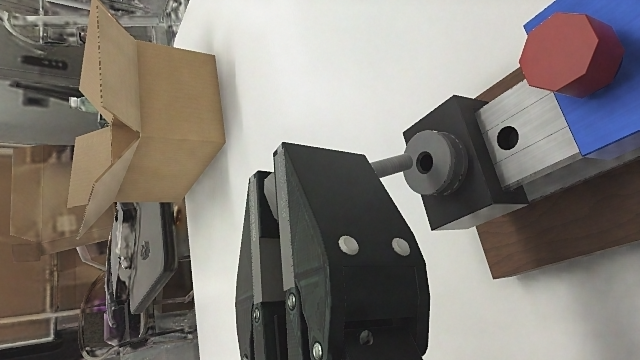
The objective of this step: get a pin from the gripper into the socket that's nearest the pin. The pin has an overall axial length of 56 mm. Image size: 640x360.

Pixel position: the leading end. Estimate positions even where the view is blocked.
(408, 161)
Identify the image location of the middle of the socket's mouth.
(424, 162)
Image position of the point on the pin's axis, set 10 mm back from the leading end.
(388, 166)
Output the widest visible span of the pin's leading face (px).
17
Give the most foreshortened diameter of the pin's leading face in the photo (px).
13
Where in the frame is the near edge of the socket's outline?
(431, 163)
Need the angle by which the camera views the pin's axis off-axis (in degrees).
42
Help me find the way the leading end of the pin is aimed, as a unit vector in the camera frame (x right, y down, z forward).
[0.78, -0.21, 0.59]
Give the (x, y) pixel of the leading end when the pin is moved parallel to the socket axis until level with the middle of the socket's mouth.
(425, 162)
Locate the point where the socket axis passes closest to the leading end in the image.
(407, 161)
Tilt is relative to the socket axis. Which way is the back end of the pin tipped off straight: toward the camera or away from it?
The back end is tipped toward the camera.
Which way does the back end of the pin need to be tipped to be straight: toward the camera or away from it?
The back end needs to be tipped away from the camera.
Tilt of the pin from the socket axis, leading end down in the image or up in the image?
up
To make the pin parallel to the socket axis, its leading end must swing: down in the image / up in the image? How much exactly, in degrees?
14° down
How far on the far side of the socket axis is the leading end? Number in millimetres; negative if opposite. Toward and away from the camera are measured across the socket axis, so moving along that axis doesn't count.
-0.3
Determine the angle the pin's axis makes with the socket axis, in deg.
15
